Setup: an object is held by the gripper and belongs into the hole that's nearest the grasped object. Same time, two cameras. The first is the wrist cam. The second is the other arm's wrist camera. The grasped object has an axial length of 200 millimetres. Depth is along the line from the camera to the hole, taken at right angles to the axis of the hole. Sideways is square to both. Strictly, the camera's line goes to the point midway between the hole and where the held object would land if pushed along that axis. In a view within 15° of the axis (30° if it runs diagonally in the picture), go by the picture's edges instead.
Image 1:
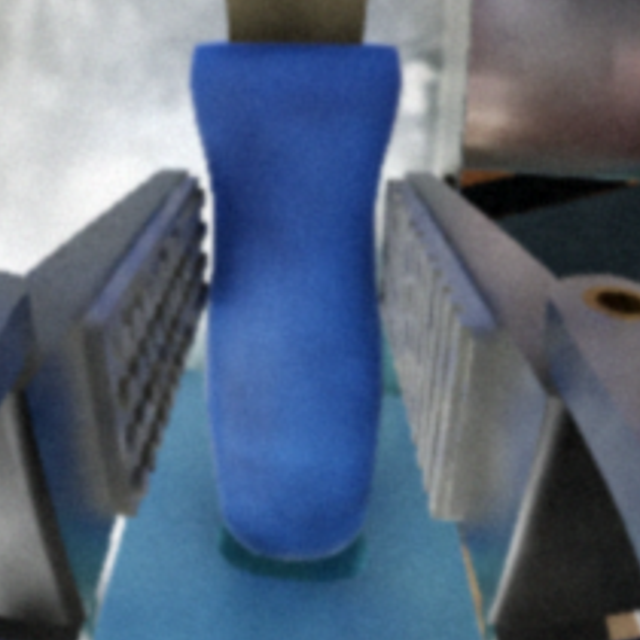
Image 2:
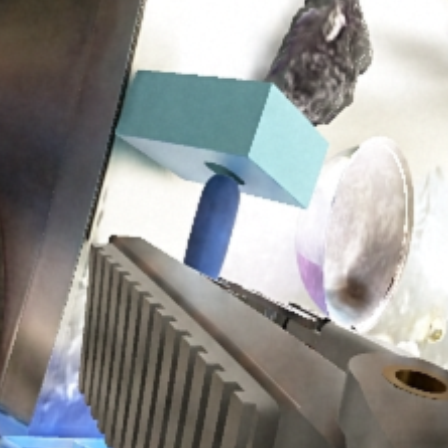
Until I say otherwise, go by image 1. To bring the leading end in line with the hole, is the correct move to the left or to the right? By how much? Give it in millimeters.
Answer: left, 0.4 mm

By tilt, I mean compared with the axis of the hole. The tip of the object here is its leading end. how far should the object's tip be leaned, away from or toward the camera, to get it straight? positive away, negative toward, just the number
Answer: -2°

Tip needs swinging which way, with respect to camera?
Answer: Toward the camera.

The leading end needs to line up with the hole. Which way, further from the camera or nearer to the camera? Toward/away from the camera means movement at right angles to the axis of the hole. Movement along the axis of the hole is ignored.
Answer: further

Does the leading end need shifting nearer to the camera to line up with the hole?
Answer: no

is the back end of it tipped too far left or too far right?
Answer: left

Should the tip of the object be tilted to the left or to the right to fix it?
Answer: The tip should be tilted to the left.

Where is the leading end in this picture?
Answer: [294, 546]

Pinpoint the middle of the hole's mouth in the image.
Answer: [293, 544]

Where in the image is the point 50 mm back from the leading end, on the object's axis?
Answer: [293, 365]

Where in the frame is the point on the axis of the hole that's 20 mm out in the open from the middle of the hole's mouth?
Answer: [306, 484]

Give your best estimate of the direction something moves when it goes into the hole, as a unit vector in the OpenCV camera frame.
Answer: [-0.16, 0.89, 0.42]

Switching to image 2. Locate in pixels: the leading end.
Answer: [226, 176]

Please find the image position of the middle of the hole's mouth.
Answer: [225, 173]

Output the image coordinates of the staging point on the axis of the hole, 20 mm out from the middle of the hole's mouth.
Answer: [214, 202]

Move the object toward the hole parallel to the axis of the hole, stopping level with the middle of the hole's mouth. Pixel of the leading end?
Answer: [227, 174]

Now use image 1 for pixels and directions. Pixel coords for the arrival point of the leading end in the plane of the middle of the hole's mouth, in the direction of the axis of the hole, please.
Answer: [293, 550]

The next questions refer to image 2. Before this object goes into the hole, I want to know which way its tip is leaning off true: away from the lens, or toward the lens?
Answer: Toward the lens

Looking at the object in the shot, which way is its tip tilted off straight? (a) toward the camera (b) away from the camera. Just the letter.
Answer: a
